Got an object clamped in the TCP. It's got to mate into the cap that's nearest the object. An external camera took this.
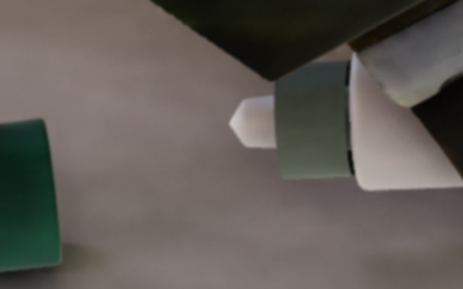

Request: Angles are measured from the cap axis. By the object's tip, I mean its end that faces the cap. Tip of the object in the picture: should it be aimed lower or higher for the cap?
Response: lower
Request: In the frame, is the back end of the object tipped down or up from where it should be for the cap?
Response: down
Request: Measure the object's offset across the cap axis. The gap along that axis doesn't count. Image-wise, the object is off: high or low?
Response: High
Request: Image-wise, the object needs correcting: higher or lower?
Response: Lower
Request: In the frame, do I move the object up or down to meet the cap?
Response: down
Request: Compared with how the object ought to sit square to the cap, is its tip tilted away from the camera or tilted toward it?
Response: Away from the camera
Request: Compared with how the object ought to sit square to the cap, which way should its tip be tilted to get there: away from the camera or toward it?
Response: Toward it
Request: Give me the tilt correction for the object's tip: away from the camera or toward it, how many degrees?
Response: Toward the camera, 14°
